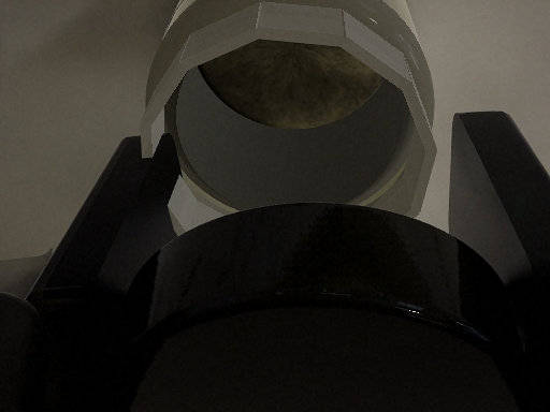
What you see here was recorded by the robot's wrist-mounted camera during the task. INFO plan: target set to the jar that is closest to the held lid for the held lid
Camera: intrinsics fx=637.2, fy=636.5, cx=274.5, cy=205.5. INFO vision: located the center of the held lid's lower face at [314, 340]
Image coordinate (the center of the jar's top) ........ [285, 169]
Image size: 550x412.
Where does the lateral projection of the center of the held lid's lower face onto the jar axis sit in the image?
[279, 268]
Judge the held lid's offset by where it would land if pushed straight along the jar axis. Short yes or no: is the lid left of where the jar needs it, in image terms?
No
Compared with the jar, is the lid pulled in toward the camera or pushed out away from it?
Pushed out
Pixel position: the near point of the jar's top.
[286, 26]
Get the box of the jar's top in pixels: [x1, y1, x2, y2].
[140, 28, 434, 276]
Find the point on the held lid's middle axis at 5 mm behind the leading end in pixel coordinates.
[314, 378]
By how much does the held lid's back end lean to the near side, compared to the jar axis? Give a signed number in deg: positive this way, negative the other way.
-6.4
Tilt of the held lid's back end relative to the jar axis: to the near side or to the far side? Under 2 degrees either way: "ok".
Far side
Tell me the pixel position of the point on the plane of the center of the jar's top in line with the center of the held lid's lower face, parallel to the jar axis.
[314, 236]
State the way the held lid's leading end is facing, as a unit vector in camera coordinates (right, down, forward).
[0.05, -0.68, 0.73]
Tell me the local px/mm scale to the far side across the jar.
6.4
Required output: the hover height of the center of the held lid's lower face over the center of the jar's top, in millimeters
19.2 mm
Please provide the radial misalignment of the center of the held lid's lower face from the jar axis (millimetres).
11.9 mm
